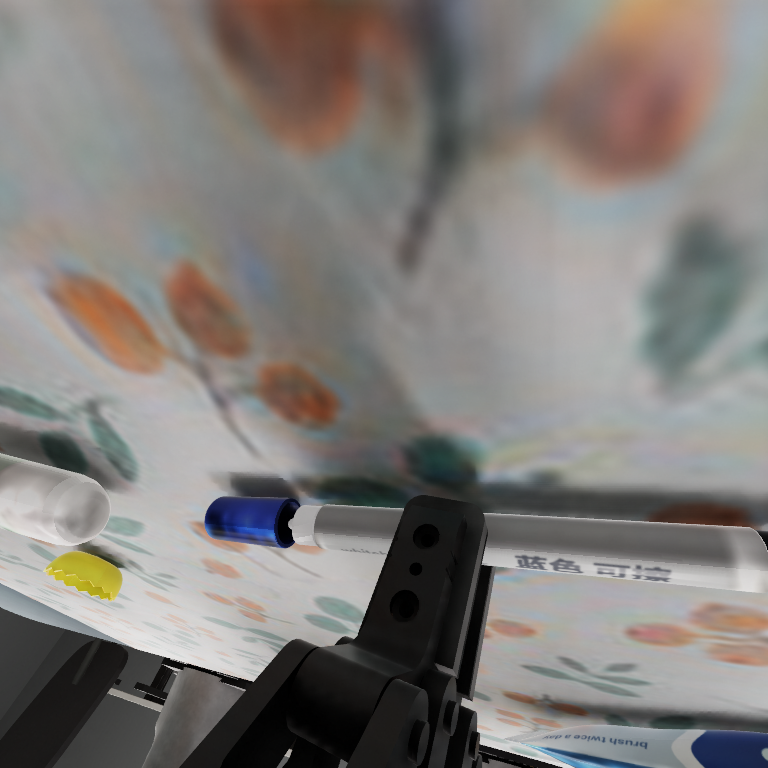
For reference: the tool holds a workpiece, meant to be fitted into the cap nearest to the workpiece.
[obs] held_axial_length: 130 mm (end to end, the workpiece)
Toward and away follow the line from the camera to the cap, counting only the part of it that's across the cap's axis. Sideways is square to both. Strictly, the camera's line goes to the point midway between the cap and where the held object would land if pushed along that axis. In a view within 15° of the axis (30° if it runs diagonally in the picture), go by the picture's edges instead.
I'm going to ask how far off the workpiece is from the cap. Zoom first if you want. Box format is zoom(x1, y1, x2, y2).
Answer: zoom(210, 430, 400, 620)
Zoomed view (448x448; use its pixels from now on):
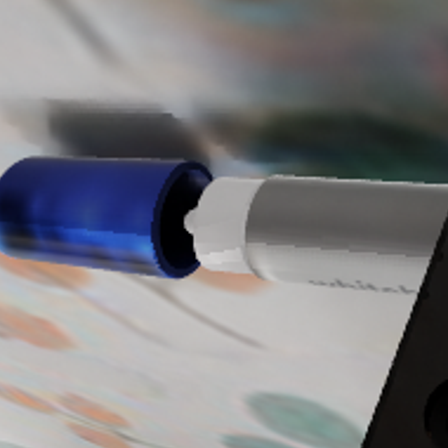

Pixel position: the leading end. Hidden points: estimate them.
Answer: (186, 220)

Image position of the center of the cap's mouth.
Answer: (188, 219)

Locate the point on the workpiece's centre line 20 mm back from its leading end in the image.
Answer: (311, 230)

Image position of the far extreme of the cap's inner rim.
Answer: (214, 221)

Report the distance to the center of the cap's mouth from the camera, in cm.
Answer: 14.7 cm

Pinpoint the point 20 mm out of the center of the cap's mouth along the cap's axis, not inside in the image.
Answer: (311, 228)

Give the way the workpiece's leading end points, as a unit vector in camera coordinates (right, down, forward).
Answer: [-0.93, 0.06, 0.36]

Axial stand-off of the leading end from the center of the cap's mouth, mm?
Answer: 0.9 mm

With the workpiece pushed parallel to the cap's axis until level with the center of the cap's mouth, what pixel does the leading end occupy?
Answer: (181, 220)

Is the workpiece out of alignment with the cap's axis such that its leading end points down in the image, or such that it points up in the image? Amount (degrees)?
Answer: 0°

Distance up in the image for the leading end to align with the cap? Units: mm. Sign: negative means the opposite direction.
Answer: 0.3

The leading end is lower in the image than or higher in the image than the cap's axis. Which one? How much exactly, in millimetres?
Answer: 0.3 mm lower

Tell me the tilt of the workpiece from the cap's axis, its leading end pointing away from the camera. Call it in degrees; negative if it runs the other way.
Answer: 0

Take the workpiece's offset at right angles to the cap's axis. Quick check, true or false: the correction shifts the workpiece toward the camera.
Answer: False
